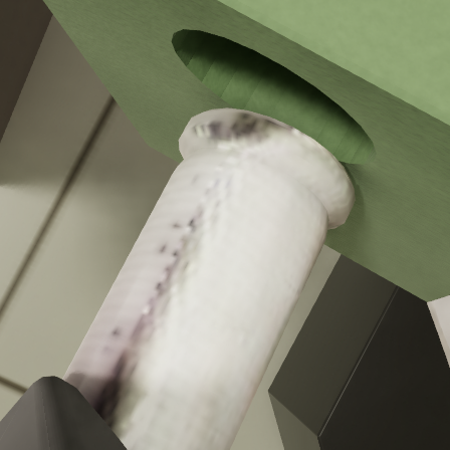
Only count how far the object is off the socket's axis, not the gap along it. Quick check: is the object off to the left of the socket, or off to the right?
It's off to the right.
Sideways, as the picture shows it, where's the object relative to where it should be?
Too far right
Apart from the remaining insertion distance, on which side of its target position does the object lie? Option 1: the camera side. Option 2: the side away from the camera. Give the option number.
2
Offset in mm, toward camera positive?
-13.3 mm
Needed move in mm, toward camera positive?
13.3 mm
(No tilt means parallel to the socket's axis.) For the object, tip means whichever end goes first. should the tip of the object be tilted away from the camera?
no
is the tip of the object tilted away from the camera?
yes
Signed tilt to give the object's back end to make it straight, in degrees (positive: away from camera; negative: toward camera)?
+13°
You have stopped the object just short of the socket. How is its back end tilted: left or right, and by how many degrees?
Right, 4°
